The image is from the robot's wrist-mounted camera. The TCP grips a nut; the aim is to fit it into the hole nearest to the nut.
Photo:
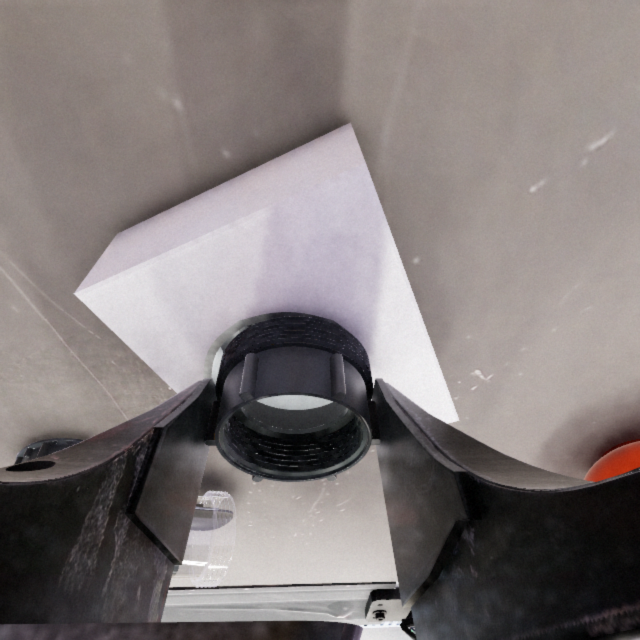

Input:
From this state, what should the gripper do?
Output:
Shift the nut 3.4 mm to the left and 4.3 mm further from the camera. Then guide it straight in.
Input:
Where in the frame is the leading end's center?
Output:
(296, 370)
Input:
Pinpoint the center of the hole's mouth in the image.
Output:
(287, 376)
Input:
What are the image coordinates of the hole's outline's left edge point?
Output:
(211, 375)
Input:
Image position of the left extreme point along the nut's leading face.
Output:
(223, 368)
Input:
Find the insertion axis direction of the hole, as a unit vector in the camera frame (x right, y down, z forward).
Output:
[-0.04, -0.63, 0.77]
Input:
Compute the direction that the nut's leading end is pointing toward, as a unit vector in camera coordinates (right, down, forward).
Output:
[-0.02, -0.65, 0.76]
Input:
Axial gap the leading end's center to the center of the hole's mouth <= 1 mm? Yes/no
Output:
yes
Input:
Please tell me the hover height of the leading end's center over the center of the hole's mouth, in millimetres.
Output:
0.7 mm
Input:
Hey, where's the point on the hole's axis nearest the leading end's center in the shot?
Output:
(287, 377)
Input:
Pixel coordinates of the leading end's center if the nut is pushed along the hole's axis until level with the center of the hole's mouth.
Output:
(296, 368)
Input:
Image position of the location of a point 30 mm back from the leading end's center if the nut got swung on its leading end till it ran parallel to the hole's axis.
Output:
(296, 436)
